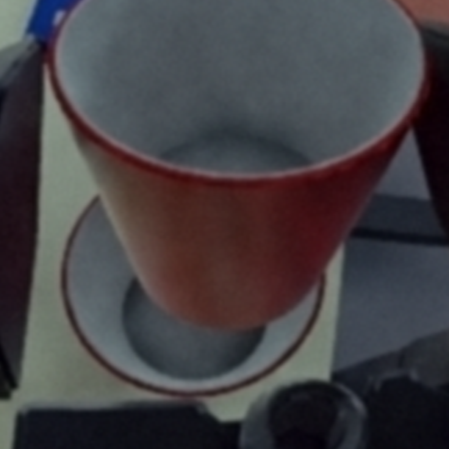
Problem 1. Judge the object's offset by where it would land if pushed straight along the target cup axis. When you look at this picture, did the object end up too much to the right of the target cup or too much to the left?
right

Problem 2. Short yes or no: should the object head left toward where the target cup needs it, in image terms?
Yes

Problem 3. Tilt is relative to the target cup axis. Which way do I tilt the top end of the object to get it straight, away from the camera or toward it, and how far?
Toward the camera, 16 degrees

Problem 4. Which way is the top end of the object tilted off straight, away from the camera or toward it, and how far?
Away from the camera, 16 degrees
